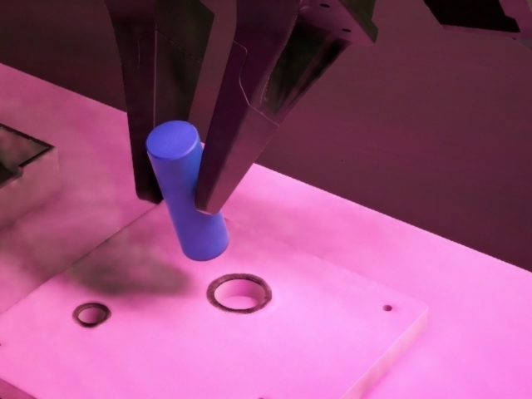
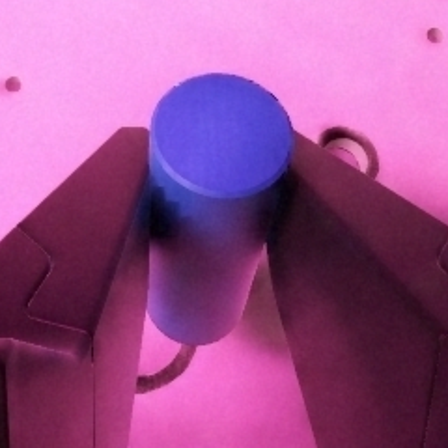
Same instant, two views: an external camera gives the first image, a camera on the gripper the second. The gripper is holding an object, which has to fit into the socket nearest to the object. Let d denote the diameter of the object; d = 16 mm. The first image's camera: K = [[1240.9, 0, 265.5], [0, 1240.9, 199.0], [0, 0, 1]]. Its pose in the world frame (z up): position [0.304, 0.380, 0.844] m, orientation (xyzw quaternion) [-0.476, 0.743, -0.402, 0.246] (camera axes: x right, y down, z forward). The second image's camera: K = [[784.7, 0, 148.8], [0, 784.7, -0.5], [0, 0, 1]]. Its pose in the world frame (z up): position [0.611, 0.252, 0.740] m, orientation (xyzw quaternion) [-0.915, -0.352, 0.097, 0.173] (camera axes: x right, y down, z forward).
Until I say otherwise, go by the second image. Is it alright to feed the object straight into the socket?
Not yet. Swing the object's back end 4° left and 18° down in the image, pivoting on its leading end. Shift the object 10 mm left and 4 mm down in the image. Then guide it straight in.
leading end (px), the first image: (205, 242)
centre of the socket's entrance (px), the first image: (239, 293)
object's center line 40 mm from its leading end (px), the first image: (178, 160)
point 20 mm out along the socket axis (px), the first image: (240, 244)
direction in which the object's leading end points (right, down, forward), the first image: [0.17, 0.65, 0.74]
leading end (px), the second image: (194, 294)
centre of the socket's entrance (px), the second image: (137, 324)
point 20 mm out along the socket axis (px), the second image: (129, 324)
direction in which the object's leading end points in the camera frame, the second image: [-0.02, 0.65, 0.76]
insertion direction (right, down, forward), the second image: [0.06, 0.38, 0.92]
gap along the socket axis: 21 mm
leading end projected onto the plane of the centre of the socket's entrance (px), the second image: (194, 298)
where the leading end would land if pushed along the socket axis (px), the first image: (206, 293)
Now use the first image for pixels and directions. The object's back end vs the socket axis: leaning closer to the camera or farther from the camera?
closer
